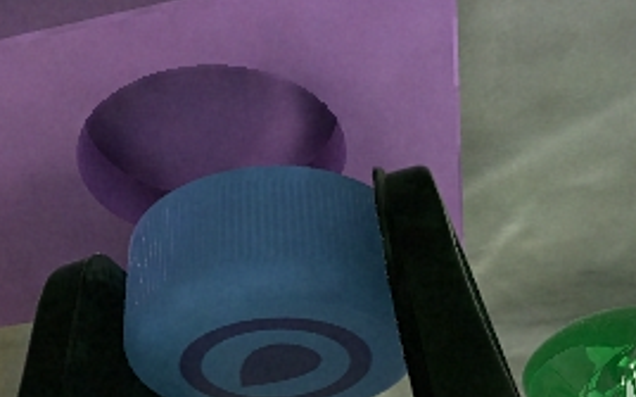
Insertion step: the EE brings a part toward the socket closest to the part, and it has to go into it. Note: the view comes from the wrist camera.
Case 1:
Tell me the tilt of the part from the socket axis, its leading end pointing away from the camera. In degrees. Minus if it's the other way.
1

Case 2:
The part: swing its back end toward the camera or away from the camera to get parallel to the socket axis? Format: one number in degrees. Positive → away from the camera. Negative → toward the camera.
1

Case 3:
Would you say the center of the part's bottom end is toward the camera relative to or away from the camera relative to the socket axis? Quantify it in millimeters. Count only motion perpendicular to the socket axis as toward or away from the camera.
0 mm

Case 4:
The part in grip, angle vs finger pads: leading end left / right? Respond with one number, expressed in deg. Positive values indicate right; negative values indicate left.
0

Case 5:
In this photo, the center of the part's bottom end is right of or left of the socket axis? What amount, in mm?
right, 7 mm

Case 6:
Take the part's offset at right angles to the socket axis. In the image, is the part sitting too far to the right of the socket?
Yes

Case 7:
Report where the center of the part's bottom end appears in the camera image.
(269, 257)

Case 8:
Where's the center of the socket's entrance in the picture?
(212, 164)

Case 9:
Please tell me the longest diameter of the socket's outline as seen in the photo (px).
269 px

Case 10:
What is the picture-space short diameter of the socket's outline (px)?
175 px

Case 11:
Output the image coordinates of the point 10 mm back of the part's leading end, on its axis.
(273, 332)

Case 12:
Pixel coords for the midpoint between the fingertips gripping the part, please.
(278, 285)

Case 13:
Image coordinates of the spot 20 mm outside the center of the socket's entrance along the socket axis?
(214, 298)

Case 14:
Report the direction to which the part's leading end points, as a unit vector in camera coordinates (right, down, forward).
[-0.01, -0.78, 0.63]

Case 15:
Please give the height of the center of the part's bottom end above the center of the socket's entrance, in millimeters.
15 mm

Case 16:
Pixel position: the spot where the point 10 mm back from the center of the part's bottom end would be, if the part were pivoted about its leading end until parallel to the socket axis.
(274, 333)

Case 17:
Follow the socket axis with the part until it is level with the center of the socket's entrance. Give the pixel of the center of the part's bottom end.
(262, 160)
